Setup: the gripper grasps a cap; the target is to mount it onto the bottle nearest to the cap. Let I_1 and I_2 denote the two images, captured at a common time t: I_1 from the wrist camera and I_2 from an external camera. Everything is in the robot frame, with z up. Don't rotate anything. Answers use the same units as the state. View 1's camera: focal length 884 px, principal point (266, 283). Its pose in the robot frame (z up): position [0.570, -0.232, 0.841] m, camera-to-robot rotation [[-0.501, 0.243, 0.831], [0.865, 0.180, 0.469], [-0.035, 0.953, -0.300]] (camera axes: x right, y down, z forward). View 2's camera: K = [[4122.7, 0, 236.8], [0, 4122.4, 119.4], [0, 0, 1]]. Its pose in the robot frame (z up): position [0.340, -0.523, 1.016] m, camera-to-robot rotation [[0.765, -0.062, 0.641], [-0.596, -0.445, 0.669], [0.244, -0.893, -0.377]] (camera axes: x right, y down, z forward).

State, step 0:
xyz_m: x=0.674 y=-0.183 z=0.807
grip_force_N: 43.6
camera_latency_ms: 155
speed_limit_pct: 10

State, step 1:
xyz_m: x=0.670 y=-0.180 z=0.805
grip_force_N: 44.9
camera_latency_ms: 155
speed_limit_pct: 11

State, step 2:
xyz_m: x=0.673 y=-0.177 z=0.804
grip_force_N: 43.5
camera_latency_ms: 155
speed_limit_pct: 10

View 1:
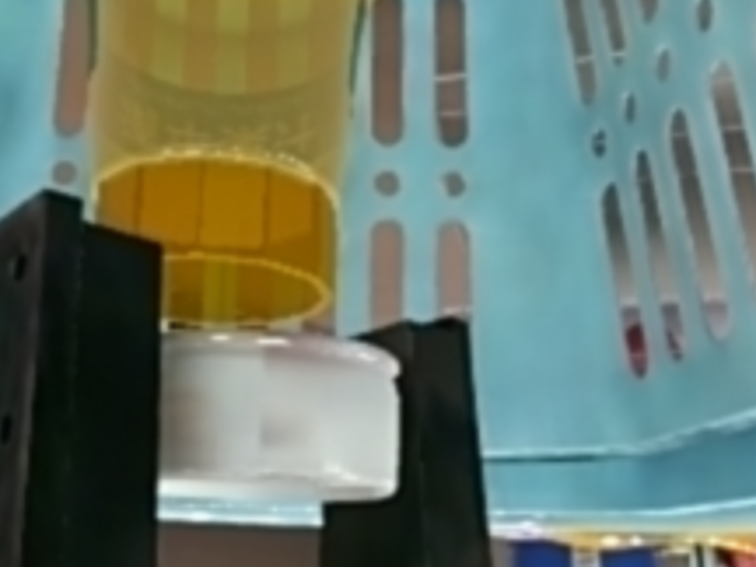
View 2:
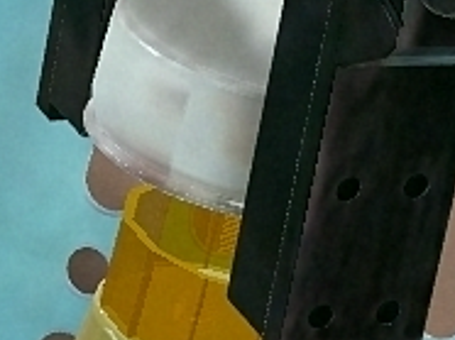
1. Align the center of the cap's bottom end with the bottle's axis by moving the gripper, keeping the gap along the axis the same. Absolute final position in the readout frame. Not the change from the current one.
x=0.673 y=-0.183 z=0.804
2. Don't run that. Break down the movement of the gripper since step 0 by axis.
x=-0.001 y=0.006 z=-0.003
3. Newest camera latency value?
155 ms
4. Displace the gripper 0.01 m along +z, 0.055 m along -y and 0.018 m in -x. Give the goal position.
x=0.655 y=-0.232 z=0.814
